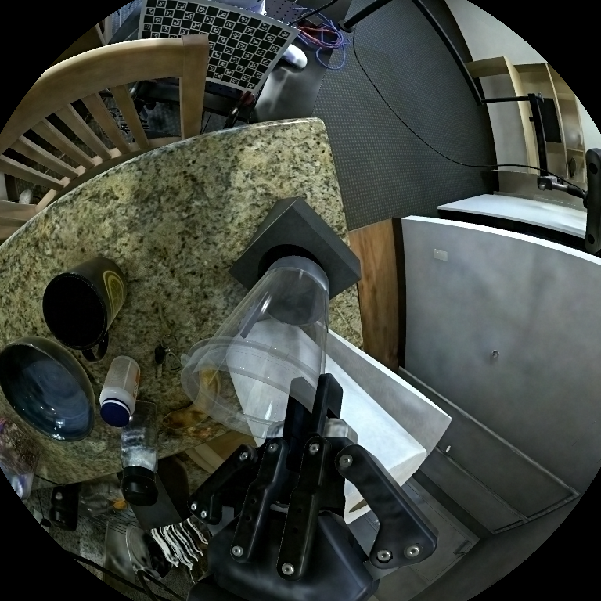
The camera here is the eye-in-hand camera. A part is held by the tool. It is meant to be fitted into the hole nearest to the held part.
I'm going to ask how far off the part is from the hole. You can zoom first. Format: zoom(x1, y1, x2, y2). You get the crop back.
zoom(140, 160, 450, 470)
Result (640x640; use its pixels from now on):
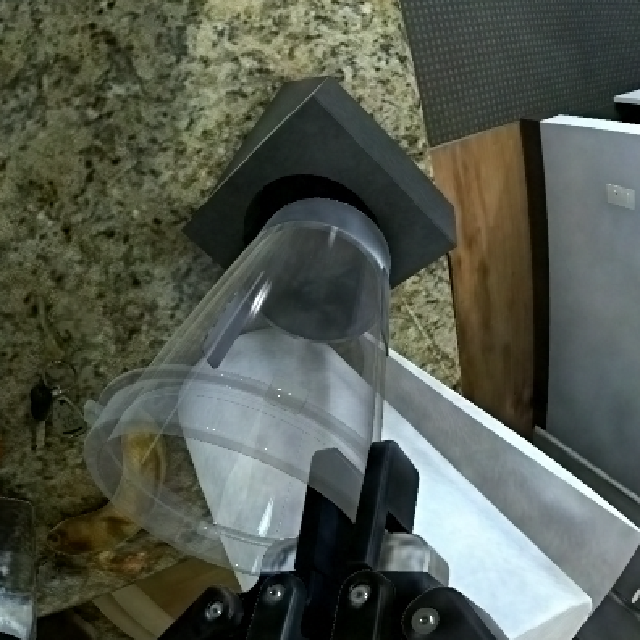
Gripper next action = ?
Move the part 11.3 mm left and 3.6 mm to the near side. Then guide it straight in.
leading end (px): (324, 256)
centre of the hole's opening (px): (309, 238)
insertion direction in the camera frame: [0.18, -0.59, 0.79]
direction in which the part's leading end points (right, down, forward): [0.19, -0.58, 0.79]
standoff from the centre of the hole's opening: 6.3 mm
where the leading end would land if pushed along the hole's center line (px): (326, 250)
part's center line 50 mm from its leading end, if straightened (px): (304, 314)
